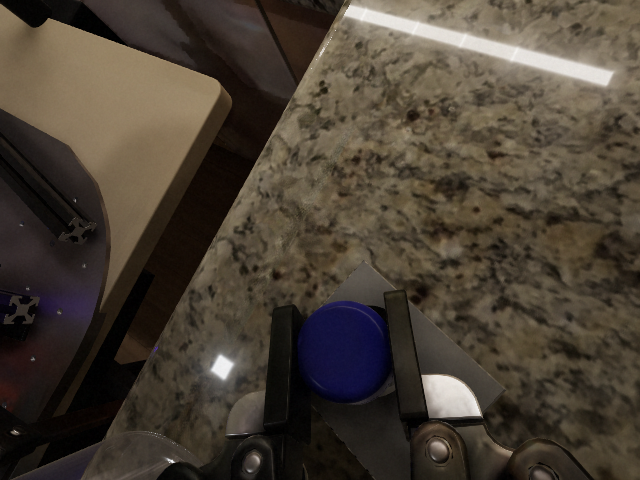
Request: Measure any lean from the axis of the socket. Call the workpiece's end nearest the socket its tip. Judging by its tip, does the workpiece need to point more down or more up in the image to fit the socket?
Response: up
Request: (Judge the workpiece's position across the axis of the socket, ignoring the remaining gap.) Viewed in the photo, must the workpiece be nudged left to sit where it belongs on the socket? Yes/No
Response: No
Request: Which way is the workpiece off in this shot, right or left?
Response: It's off to the left.
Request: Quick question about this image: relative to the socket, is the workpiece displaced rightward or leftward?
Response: It's displaced leftward.
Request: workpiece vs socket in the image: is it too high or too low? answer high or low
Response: low
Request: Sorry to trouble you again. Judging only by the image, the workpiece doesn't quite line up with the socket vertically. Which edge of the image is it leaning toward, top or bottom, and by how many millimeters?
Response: Bottom, 2.0 mm
